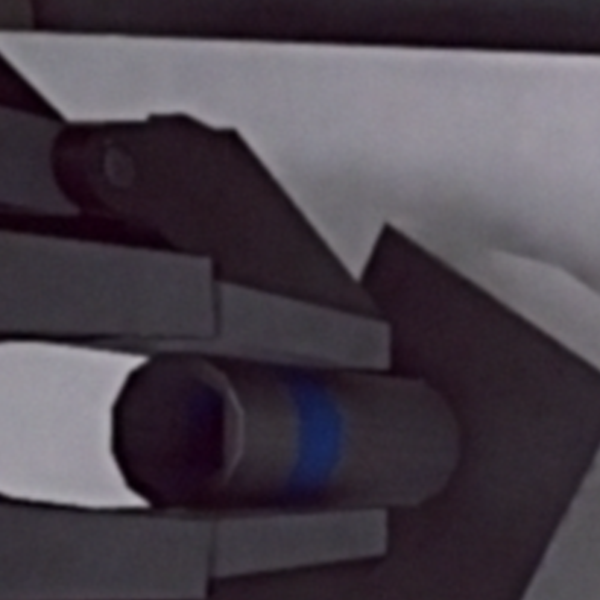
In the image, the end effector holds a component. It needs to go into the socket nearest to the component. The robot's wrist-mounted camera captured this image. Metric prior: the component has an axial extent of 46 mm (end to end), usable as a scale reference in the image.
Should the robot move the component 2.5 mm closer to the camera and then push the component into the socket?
No. That move goes the wrong way. Tilt the component's back end 9.1° farther from the camera, pivoting on its leading end. Move the component 2.5 mm farther from the camera. Then slide it straight in.
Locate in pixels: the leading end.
(405, 442)
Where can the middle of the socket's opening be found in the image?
(408, 442)
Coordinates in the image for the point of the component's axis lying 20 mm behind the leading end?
(319, 438)
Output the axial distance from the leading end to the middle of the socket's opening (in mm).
3.2
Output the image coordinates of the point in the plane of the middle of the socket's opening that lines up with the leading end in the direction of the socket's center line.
(420, 442)
